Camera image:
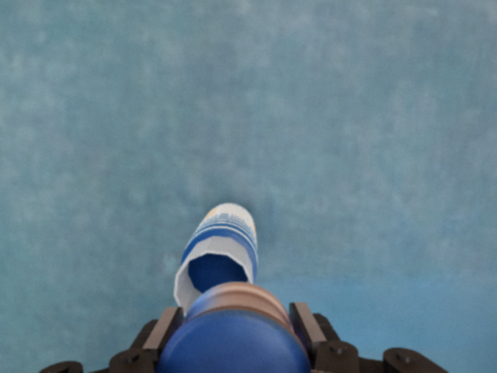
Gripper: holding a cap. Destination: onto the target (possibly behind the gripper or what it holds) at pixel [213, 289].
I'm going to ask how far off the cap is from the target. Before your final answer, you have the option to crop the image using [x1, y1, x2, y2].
[80, 133, 320, 373]
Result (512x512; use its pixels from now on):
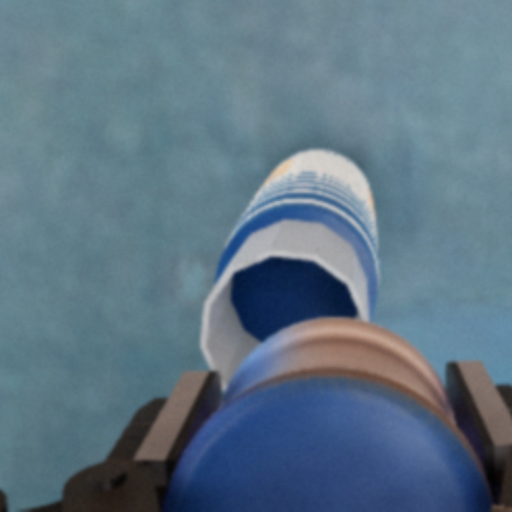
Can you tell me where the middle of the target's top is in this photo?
[284, 333]
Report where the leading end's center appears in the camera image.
[335, 438]
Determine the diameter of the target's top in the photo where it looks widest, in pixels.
170 px
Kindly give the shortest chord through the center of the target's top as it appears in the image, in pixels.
164 px
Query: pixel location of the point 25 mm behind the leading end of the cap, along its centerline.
[331, 504]
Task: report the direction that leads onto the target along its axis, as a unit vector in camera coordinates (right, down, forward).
[-0.01, -0.07, 1.00]
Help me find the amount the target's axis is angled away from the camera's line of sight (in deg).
21 degrees
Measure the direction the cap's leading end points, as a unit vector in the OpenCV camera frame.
[0.00, 0.02, 1.00]
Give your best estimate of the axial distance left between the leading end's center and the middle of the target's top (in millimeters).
33.0 mm
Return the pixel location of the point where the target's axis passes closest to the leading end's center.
[269, 396]
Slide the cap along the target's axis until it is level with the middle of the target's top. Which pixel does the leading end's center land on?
[338, 368]
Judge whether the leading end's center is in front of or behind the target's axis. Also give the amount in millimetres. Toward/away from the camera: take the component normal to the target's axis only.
Behind, 6.6 mm
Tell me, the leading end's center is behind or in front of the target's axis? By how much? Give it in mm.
Behind, 6.6 mm
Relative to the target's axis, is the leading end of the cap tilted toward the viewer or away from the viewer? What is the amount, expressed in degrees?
Away, 5 degrees
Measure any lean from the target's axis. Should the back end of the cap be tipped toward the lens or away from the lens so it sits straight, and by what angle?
Away from the lens, 5°
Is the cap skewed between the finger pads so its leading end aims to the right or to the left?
Right
